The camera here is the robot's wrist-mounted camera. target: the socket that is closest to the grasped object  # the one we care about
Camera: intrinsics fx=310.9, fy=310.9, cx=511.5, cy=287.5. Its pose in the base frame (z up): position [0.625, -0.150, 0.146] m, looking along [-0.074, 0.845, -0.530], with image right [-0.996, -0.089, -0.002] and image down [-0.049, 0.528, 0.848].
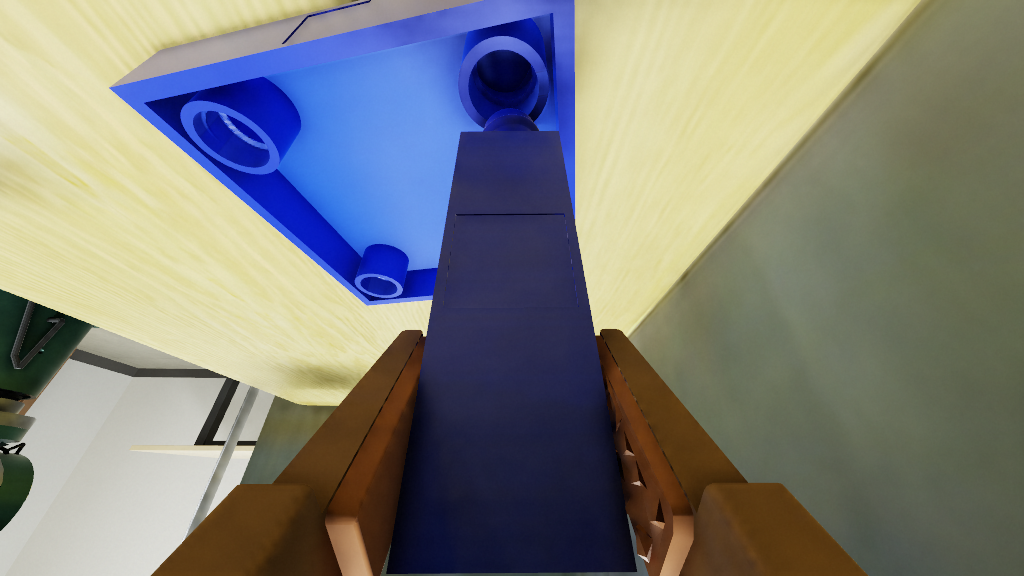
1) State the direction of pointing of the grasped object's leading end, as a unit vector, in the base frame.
[0.00, 0.06, -1.00]

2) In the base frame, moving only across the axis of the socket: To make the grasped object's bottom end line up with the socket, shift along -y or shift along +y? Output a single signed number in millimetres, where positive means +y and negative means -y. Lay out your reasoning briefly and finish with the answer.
Move right ≈ -2.5 mm, along [-1.00, -0.05, 0.00]
Move farther from the camera ≈ -14.4 mm, along [-0.05, 1.00, 0.00]
y: -2.5 × -0.05 + -14.4 × 1.0 = -14.3 mm
Final answer: -14.3

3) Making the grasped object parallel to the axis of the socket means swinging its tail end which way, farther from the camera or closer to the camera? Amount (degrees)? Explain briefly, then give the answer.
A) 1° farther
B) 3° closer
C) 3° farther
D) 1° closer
Leading end at (509, 135)
50 mm back along its center line: (509, 226)
If it were straight, that would be at (508, 233)
The difference has a component of 6.6 px closer to the camera
At about 2.33 px/mm, that's 6.6 / 2.33 = 2.8 mm
Its tail end leans asin(2.8 / 50) = 3° that way, so its leading end points farther from the camera
Final answer: C

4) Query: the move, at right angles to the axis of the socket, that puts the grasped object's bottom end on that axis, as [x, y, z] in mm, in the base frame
[3.3, -14.2, 0.0]

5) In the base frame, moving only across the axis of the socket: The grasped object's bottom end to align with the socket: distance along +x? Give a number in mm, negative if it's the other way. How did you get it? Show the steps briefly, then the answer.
Move right ≈ -2.5 mm, along [-1.00, -0.05, 0.00]
Move farther from the camera ≈ -14.4 mm, along [-0.05, 1.00, 0.00]
x: -2.5 × -1.0 + -14.4 × -0.05 = 3.2 mm
Final answer: +3.2

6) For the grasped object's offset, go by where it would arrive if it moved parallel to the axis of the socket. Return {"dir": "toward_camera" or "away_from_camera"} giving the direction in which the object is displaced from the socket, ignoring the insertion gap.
{"dir": "away_from_camera"}

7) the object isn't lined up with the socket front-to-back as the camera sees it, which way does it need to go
forward, toward the camera
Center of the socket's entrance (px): (503, 90)
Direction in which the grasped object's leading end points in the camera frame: [-0.01, -0.82, 0.58]
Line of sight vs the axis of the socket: 26°
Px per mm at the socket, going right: 2.9
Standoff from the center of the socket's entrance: 2.9 mm
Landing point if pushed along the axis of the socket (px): (509, 130)
